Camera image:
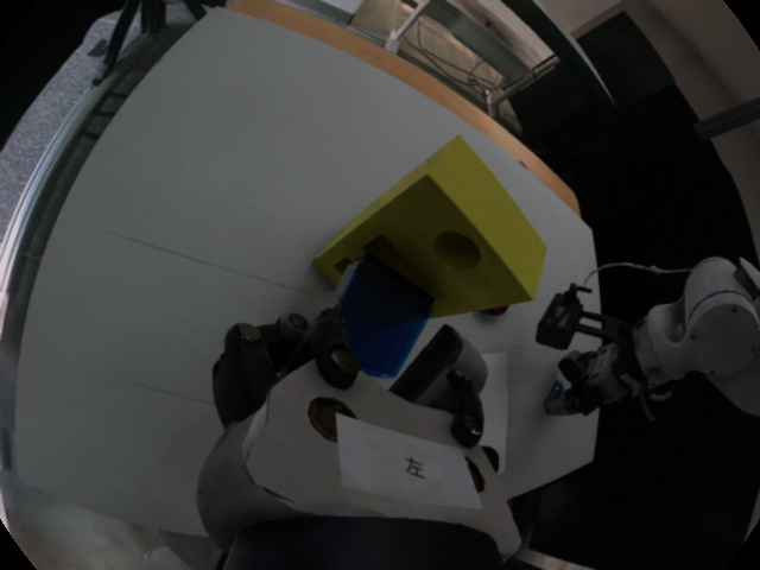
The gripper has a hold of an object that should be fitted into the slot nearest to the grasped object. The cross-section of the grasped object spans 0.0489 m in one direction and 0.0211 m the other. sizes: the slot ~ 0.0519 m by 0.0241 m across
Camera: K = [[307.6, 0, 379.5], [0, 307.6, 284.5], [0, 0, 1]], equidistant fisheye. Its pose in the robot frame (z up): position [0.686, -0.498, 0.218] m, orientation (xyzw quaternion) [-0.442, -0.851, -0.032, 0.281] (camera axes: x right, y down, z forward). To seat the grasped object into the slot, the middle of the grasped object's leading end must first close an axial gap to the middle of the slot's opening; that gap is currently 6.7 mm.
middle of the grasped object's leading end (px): [396, 276]
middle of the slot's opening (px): [403, 272]
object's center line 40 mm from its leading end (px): [362, 341]
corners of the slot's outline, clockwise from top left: [360, 247], [382, 233], [446, 297], [420, 304]
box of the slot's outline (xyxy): [360, 233, 446, 304]
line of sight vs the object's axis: 71°
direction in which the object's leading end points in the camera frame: [0.45, -0.85, 0.28]
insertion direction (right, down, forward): [0.49, -0.74, 0.47]
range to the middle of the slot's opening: 17.5 cm
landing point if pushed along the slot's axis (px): [401, 268]

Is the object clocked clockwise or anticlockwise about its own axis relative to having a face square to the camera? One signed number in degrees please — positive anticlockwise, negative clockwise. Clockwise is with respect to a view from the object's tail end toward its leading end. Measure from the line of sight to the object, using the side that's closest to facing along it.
-21

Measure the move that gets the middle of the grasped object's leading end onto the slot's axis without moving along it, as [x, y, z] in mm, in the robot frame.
[0.2, 2.9, -2.1]

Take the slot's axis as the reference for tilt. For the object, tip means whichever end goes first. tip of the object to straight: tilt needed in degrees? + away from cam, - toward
+12°

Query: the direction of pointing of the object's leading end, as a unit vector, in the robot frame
[-0.98, -0.10, 0.16]

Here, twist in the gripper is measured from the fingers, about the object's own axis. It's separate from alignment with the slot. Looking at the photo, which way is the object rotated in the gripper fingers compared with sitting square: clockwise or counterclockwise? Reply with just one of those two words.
clockwise

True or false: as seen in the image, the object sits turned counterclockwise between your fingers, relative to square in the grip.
False

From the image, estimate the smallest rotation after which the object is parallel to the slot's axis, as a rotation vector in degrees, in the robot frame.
[-1, -9, -9]

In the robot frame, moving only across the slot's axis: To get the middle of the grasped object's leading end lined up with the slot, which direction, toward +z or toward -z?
-z

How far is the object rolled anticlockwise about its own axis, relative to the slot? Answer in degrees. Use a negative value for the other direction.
2

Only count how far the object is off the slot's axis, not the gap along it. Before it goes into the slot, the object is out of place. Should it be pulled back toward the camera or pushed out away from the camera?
Pushed out

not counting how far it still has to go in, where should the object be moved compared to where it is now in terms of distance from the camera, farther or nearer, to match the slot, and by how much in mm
farther, 3.0 mm
